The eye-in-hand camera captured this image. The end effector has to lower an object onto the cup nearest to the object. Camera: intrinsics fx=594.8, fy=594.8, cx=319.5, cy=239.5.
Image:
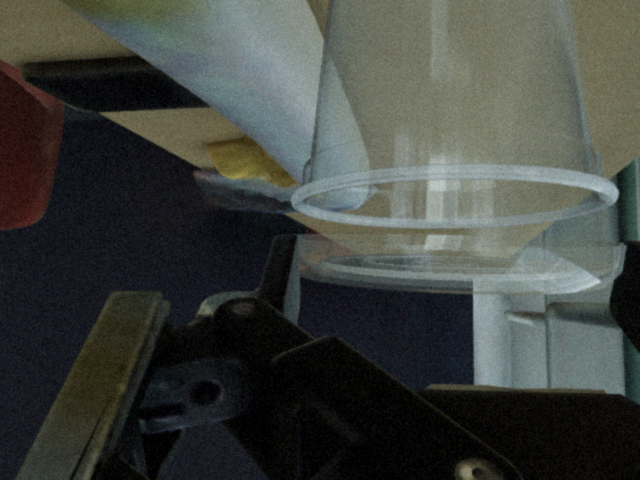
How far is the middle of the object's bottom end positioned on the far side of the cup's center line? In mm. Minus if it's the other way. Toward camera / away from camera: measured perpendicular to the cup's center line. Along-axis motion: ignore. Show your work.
Leading end at (445, 238), cup at (445, 210)
Gap along the axis ≈ 8.7 mm
Pushed straight on, it lands at (445, 209)
Its miss has a component of 0.3 px toward the camera
Scale that way ≈ 0.51 px/mm
Offset = 0.3 / 0.51 = 0.6 mm
So: -0.6
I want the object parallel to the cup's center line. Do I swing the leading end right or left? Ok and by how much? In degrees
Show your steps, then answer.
Leading end at (445, 238)
10 mm back along its center line: (444, 272)
If it were straight, that would be at (445, 272)
The difference has a component of 1.1 px left
At about 3.43 px/mm, that's 1.1 / 3.43 = 0.3 mm
Its rear end leans asin(0.3 / 10) = 2° that way, so its leading end points right
So: 2° left
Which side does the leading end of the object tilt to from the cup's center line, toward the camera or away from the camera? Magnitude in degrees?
8° toward
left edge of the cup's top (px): (295, 212)
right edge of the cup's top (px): (613, 207)
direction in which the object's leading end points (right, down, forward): [0.02, -1.00, -0.04]
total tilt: 8°
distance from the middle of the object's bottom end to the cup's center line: 0.7 mm
